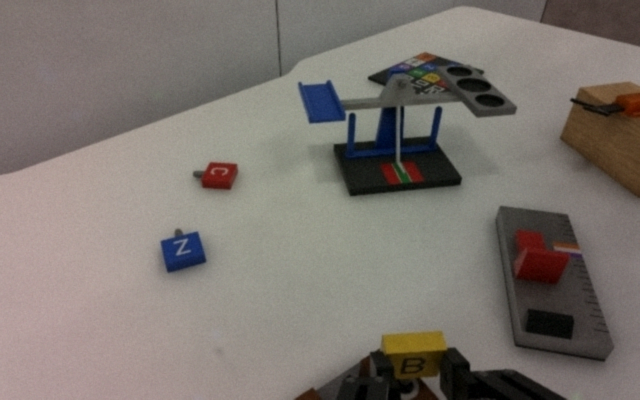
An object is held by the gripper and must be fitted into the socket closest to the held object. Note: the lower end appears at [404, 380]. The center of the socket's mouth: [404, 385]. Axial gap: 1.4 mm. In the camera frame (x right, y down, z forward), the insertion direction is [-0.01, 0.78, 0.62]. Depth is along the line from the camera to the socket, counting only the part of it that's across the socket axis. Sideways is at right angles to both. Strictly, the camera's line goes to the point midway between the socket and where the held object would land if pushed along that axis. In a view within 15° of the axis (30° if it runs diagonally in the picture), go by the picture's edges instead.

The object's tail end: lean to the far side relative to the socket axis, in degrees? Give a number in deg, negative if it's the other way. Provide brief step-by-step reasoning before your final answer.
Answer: Lower end at [404, 380]
30 mm back along its center line: [412, 348]
If it were straight, that would be at [413, 343]
The difference has a component of 4.1 px to the near side
At about 1.95 px/mm, that's 4.1 / 1.95 = 2.1 mm
Its tail end leans asin(2.1 / 30) = 4° that way, so its lower end points to the far side
Answer: -4
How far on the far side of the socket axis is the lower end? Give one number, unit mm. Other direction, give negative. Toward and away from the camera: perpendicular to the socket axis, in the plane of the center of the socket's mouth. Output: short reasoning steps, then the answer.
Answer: Lower end at [404, 380], socket at [404, 385]
Gap along the axis ≈ 1.4 mm
Pushed straight in, it lands at [404, 381]
Its miss has a component of 3.4 px to the far side
Scale that way ≈ 1.91 px/mm
Offset = 3.4 / 1.91 = 1.8 mm
Answer: 1.8
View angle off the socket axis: 31 degrees
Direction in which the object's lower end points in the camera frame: [0.01, 0.74, 0.68]
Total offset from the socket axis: 1.8 mm
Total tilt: 4 degrees
